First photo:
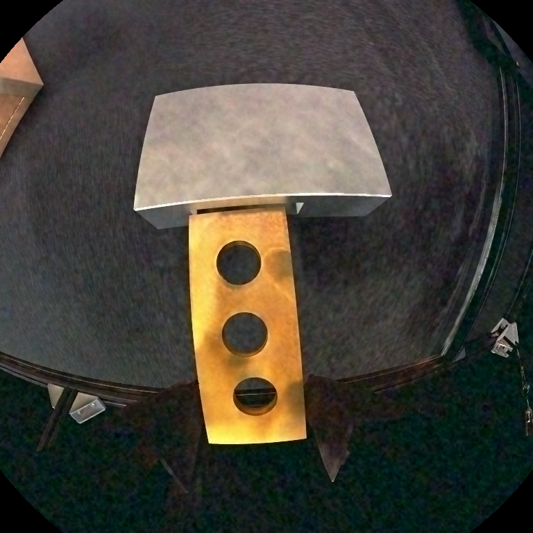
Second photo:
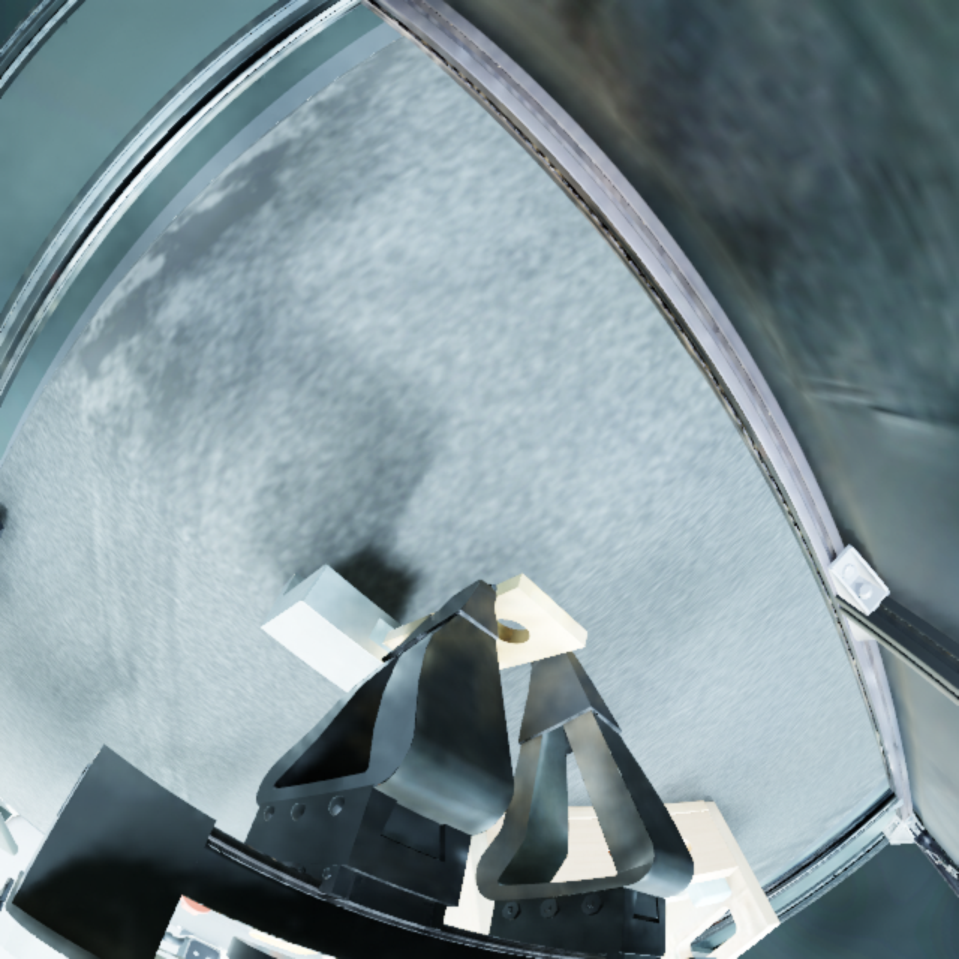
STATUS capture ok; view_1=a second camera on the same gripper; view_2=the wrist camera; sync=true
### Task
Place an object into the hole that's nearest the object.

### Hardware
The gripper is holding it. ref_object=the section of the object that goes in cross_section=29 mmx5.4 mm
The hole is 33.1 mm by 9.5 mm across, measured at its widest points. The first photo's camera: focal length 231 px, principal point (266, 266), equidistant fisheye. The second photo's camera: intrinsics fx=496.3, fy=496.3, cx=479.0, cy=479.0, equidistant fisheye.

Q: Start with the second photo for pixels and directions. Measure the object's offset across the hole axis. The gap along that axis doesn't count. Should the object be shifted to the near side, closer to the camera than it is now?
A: Yes
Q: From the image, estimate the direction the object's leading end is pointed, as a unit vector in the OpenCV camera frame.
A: [-0.65, 0.43, 0.63]
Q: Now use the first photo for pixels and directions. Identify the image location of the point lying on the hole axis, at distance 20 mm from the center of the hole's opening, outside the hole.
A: (252, 277)
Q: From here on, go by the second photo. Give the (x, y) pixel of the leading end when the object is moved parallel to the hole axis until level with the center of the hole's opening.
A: (413, 658)
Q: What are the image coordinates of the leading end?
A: (413, 658)
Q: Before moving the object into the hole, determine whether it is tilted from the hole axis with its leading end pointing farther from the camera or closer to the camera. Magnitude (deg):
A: 0°
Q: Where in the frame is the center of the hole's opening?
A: (407, 653)
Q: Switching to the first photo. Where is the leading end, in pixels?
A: (237, 212)
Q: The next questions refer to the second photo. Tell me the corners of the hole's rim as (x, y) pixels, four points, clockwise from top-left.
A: (379, 617), (444, 666), (435, 686), (368, 637)
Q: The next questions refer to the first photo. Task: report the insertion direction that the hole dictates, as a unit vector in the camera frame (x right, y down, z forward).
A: [-0.09, -0.99, 0.14]
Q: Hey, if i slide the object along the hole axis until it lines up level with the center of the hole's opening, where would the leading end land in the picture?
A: (237, 211)
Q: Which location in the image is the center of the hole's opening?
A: (247, 211)
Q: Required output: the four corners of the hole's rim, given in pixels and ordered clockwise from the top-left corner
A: (189, 210), (304, 202), (297, 214), (196, 221)
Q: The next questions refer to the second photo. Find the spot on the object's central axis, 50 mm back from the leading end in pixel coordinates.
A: (504, 629)
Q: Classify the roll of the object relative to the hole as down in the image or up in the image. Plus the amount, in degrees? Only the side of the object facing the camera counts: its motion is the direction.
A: down, 1°
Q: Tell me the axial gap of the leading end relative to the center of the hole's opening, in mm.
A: 0.3 mm
